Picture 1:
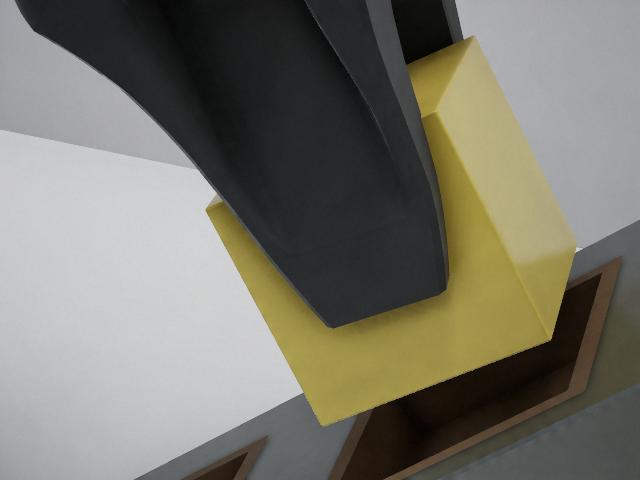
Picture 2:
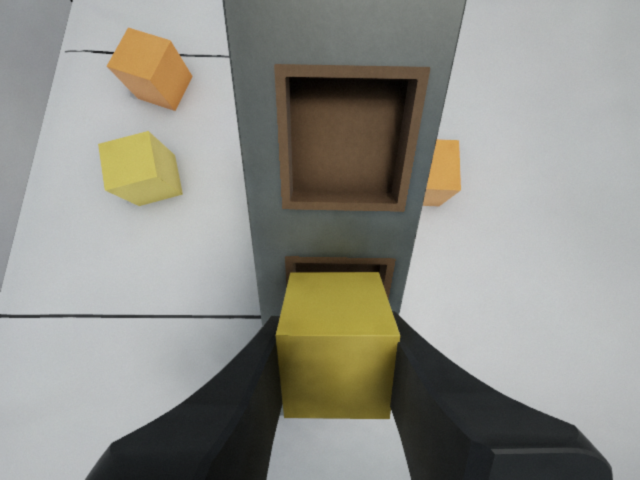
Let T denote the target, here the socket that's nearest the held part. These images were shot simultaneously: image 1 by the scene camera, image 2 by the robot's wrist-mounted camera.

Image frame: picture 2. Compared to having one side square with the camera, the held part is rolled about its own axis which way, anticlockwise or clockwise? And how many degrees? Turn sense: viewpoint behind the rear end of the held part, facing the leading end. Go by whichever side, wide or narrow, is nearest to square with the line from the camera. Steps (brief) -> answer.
Across its leading end, its midline runs from (292, 308) to (376, 308)
Square to the camera, that would run from (292, 310) to (376, 307)
So it's rolled about 2° clockwise
So: Clockwise, 2 deg
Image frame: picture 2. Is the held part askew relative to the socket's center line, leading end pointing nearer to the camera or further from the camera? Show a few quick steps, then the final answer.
If it were straight, the held part would be seen about 44° from end-on
It's seen about 37° from end-on
Its rear end leans 44 - 37 = 7° nearer to the camera, so its leading end points further from the camera
So: Further
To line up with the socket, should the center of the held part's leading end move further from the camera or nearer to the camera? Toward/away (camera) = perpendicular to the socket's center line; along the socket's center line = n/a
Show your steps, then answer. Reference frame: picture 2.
Picture 2: leading end at (334, 308), socket at (337, 299)
Picture 1: leading end at (454, 333), socket at (469, 385)
Let g be the gap along the axis, d the offset away from picture 2's camera, and s the offset to the right in picture 2
s ≈ -1.9 mm
In picture 2 it looks 4.1 mm out along the axis: 0.67 g + 0.74 d + 0.01 s = 4.1
In picture 1 it looks 8.5 mm out along the axis: 0.95 g + 0.09 d - 0.28 s = 8.5
Solving: g = 8.6 mm, d = -2.2 mm
So: Further
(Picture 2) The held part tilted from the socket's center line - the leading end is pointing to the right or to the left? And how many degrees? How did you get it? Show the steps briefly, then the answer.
Leading end at (334, 308)
30 mm back along its center line: (336, 358)
If it were straight, that would be at (336, 364)
The difference has a component of 0.0 px to the left
At about 2.62 px/mm, that's 0.0 / 2.62 = 0.0 mm
Its rear end leans asin(0.0 / 30) = 0° that way
So: 0 deg
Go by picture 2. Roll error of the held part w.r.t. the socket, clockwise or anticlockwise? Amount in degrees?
Anticlockwise, 2 deg
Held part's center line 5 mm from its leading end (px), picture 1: (440, 307)
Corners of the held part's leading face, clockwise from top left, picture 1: (369, 326), (578, 243), (552, 340), (321, 428)
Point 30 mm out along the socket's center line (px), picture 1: (369, 236)
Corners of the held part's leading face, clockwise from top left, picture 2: (290, 272), (378, 271), (373, 341), (294, 341)
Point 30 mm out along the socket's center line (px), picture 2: (340, 349)
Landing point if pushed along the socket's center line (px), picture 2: (333, 296)
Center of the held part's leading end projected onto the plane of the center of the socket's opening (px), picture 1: (482, 374)
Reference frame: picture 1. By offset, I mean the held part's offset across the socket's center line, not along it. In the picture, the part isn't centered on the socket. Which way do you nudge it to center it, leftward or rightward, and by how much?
Leftward, 2.7 mm
